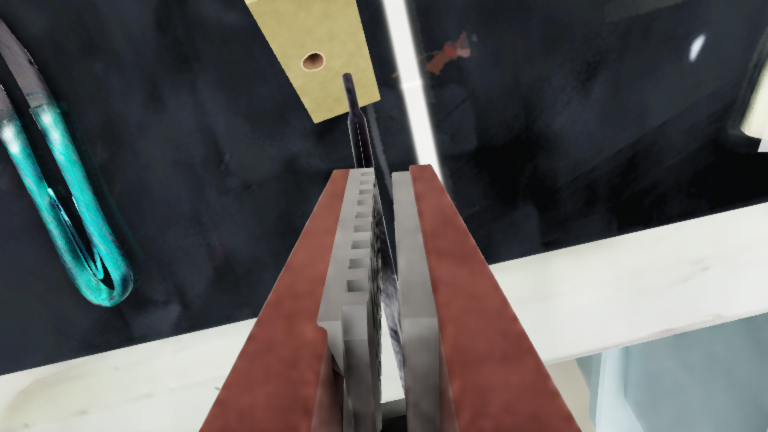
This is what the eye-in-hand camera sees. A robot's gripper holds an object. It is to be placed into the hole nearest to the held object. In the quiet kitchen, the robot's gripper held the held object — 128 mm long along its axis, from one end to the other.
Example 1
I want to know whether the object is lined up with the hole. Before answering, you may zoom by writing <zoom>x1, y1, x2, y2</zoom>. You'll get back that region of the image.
<zoom>240, 0, 460, 220</zoom>
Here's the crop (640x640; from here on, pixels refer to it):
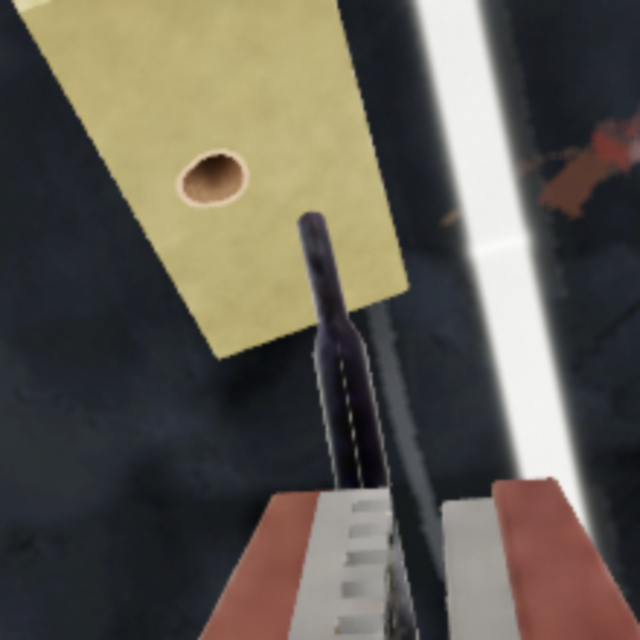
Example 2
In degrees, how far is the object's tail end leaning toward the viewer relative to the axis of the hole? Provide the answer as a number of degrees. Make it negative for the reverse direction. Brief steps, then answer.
If it were straight, the object would be seen about 52° from end-on
It's seen about 59° from end-on
Its tail end leans 59 - 52 = 7° away from the viewer, so its leading end points toward the viewer
So: -7
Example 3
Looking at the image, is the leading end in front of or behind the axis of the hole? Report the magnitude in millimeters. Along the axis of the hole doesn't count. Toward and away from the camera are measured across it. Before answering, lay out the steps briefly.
Leading end at [310, 219], hole at [214, 179]
Gap along the axis ≈ 13.6 mm
Pushed straight in, it lands at [259, 74]
Its miss has a component of 85.7 px toward the viewer
Scale that way ≈ 9.42 px/mm
Offset = 85.7 / 9.42 = 9.1 mm
So: 9.1 mm in front
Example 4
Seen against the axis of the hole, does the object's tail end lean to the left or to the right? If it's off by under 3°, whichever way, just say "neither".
left
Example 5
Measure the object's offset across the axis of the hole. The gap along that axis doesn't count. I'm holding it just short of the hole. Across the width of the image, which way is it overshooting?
To the right.
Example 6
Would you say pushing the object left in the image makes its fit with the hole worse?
No
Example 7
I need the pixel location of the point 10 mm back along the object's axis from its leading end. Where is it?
[339, 348]
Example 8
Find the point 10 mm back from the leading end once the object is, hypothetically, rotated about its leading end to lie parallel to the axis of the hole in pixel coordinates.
[351, 336]
